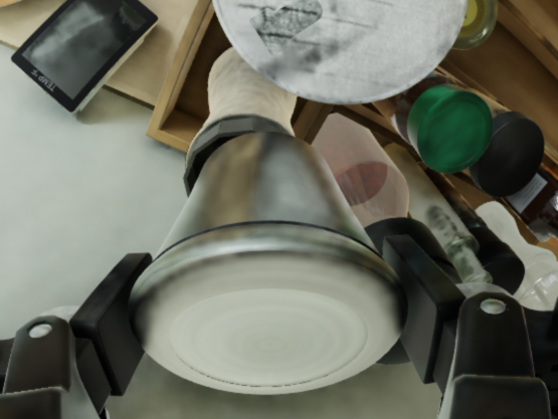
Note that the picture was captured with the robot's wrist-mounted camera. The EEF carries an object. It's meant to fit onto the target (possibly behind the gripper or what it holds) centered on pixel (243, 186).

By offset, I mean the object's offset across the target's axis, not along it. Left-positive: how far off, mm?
-8 mm
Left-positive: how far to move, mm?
8 mm
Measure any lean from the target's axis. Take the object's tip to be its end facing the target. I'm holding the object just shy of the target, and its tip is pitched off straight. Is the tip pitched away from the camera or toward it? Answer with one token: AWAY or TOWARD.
TOWARD
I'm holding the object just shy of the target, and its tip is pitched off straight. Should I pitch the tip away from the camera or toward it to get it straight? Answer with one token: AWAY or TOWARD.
AWAY
